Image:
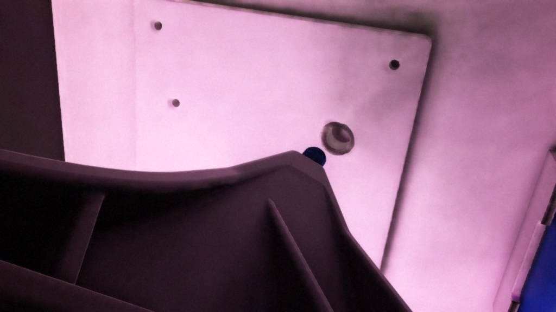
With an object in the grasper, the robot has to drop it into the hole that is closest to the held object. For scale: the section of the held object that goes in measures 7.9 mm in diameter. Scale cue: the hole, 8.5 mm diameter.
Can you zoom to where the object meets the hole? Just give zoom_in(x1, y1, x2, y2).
zoom_in(270, 100, 370, 200)
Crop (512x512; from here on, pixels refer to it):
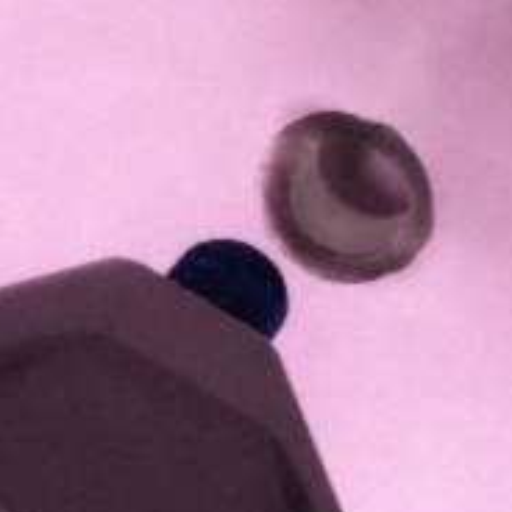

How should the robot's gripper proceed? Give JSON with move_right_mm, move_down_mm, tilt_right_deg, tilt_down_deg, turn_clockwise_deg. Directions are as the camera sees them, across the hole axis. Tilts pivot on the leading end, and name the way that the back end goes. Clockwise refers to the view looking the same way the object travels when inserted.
{"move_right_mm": 3.4, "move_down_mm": -0.7, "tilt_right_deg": 1, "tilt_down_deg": -1, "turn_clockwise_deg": 0}
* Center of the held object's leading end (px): [229, 293]
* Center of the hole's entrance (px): [348, 200]
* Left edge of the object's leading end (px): [170, 286]
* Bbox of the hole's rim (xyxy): [289, 142, 407, 257]
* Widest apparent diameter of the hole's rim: 122 px
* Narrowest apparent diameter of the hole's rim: 113 px
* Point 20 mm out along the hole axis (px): [276, 296]
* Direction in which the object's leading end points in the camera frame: [0.35, -0.35, 0.87]
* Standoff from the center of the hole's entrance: 1.89 cm
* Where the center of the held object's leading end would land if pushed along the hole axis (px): [301, 203]
